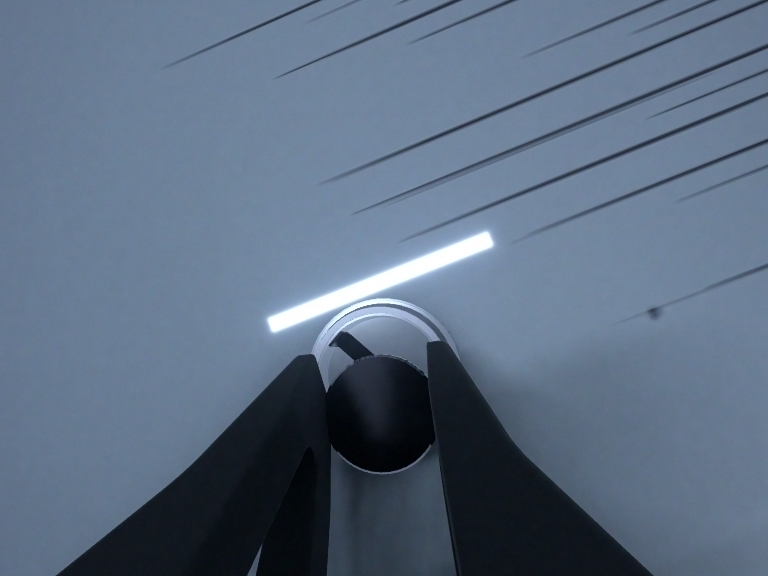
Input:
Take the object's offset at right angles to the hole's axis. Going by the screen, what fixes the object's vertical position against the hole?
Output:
Bring it higher
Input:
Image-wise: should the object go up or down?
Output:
Up
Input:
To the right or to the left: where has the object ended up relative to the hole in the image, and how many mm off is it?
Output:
To the right, 0.8 mm
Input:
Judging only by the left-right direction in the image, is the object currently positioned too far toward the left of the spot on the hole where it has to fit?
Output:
No
